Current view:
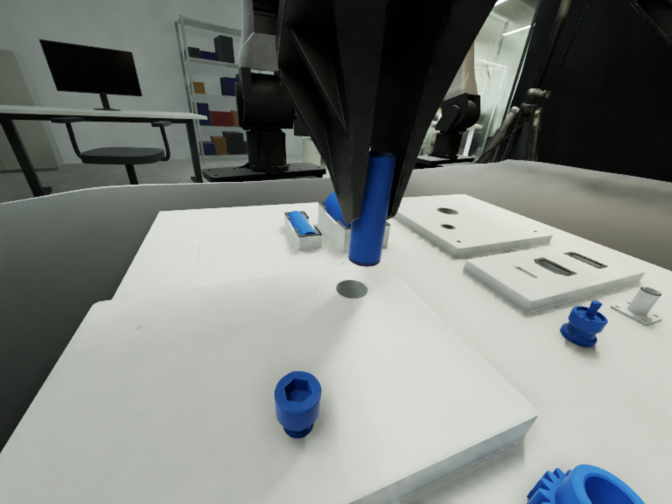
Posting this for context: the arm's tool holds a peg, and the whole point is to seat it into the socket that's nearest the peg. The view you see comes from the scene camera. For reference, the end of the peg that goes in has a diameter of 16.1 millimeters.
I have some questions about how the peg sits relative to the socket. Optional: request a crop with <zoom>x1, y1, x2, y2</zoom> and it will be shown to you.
<zoom>220, 110, 460, 350</zoom>
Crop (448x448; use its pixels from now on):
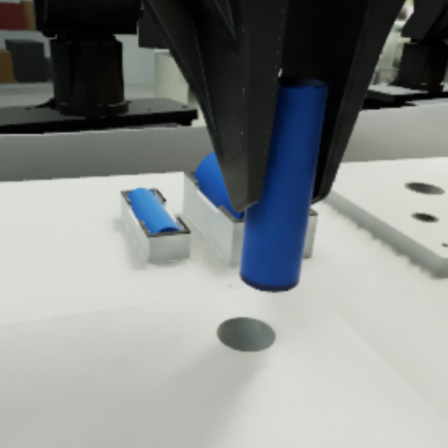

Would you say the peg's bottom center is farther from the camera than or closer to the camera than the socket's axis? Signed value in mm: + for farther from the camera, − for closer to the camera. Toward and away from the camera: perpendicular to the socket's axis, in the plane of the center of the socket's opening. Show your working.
Bottom at [269, 278], socket at [246, 333]
Gap along the axis ≈ 18.7 mm
Pushed straight in, it lands at [262, 336]
Its miss has a component of 0.7 px closer to the camera
Scale that way ≈ 2.02 px/mm
Offset = 0.7 / 2.02 = 0.3 mm
So: -0.3

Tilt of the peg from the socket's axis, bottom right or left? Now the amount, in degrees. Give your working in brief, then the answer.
Bottom at [269, 278]
30 mm back along its center line: [282, 168]
If it were straight, that would be at [282, 168]
The difference has a component of 0.3 px right
At about 4.19 px/mm, that's 0.3 / 4.19 = 0.1 mm
Its top leans asin(0.1 / 30) = 0° that way
So: 0°
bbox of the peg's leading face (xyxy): [239, 264, 299, 293]
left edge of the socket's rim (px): [216, 329]
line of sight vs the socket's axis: 55°
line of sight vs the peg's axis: 62°
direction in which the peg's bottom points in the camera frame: [-0.06, 0.89, 0.46]
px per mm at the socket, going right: 3.5
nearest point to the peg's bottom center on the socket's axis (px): [252, 275]
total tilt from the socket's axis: 0°
